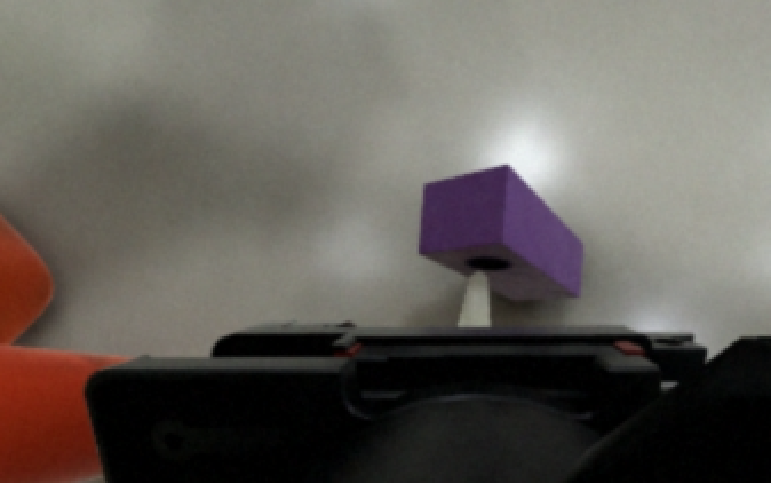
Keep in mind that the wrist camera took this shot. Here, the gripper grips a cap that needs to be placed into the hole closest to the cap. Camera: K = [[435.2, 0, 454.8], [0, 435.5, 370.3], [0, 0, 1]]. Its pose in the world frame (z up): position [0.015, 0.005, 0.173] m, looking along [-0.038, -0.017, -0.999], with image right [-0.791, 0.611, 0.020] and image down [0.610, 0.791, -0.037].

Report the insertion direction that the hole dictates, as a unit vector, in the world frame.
[-0.67, -0.74, 0.00]
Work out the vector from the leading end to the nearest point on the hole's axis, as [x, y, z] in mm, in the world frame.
[-2.3, 2.1, 0.0]
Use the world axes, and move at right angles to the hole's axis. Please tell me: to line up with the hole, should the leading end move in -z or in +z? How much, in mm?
Unclear from this view: probably between 6.0 mm -z and 6.0 mm +z. I'd look again from closer, or from another side.
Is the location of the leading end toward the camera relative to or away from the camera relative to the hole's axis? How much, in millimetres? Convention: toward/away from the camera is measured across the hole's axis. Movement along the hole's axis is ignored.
Unclear from this view: somewhere between 3.0 mm toward and 9.0 mm away. I'd look again from closer, or from another side.
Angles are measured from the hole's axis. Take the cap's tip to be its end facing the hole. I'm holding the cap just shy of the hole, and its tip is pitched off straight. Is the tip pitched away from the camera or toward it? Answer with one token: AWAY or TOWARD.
AWAY
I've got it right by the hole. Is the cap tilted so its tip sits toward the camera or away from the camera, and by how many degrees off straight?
Tip away from the camera, 8.6°
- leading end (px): (479, 272)
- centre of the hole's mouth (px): (488, 264)
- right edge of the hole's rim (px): (508, 265)
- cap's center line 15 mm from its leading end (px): (475, 311)
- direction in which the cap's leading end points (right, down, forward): [0.10, -0.98, 0.19]
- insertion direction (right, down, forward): [0.08, -1.00, 0.04]
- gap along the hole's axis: 3.6 mm
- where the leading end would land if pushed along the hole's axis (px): (480, 263)
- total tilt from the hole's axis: 8.7°
